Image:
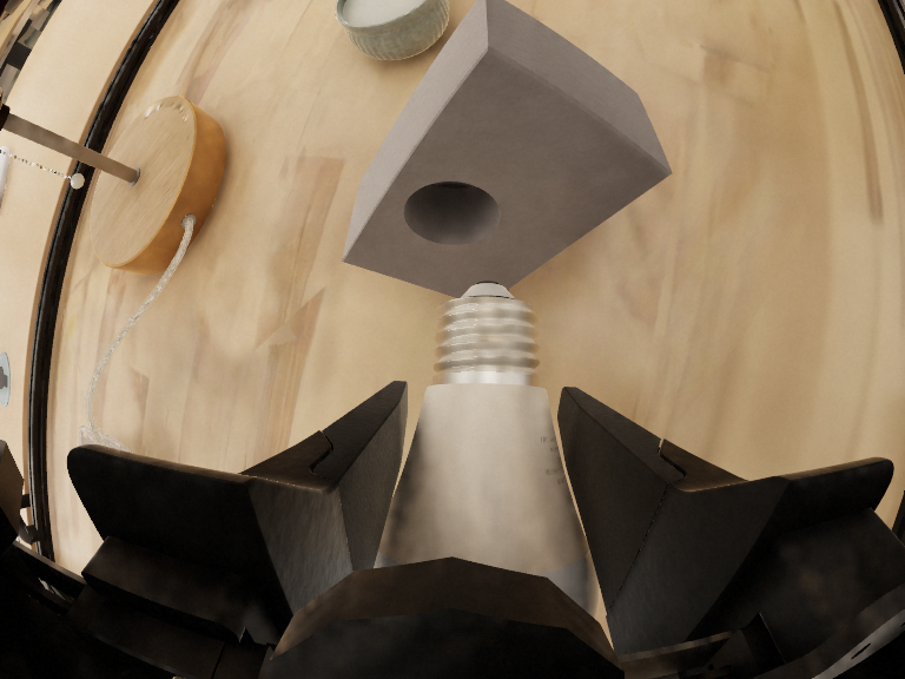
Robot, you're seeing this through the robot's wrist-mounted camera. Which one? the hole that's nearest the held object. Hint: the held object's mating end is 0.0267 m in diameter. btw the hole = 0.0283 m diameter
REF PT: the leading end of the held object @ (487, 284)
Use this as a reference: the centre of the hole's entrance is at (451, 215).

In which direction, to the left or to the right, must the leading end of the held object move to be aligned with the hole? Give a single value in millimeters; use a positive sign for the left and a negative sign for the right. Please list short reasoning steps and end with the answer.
Leading end at (487, 284), hole at (451, 215)
Gap along the axis ≈ 23.7 mm
Pushed straight in, it lands at (487, 215)
Its miss has a component of 35.8 px to the right
Scale that way ≈ 3.44 px/mm
Offset = 35.8 / 3.44 = 10.4 mm
Final answer: 10.4
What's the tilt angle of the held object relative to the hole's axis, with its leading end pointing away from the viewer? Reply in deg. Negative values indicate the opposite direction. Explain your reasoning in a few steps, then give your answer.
If it were straight, the held object would be seen about 58° from end-on
It's seen about 70° from end-on
Its tail end leans 70 - 58 = 12° away from the viewer, so its leading end points toward the viewer
Final answer: -12
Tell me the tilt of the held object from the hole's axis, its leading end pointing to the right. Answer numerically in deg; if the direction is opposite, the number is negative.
0
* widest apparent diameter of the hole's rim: 97 px
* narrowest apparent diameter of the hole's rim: 63 px
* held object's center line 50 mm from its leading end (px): (483, 481)
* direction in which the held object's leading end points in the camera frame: [0.03, -0.98, 0.21]
